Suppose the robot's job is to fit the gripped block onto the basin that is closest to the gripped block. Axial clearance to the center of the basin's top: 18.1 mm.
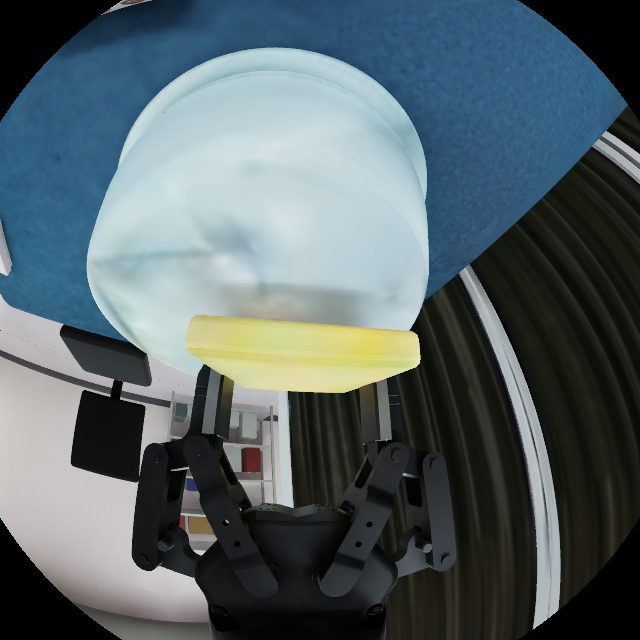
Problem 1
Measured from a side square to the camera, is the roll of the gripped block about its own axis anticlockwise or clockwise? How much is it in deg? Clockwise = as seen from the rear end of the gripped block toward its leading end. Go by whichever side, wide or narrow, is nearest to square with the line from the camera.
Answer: 3° clockwise
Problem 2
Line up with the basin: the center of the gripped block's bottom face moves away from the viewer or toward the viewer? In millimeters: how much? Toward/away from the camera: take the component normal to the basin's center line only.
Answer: 6 mm away
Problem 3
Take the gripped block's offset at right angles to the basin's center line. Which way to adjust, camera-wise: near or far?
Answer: Far.
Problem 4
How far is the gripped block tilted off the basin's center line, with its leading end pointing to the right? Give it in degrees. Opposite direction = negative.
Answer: 4
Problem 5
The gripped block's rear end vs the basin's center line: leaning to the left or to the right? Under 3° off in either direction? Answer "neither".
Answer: left
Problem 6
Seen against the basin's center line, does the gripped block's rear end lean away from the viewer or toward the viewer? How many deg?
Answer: 15° away
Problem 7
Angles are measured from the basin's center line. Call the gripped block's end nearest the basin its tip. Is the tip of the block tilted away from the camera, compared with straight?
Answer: No
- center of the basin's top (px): (253, 330)
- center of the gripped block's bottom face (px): (299, 357)
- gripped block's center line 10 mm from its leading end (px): (298, 378)
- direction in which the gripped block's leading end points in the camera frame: [0.02, -0.94, 0.35]
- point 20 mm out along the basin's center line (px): (251, 366)
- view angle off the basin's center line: 58°
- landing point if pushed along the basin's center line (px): (298, 325)
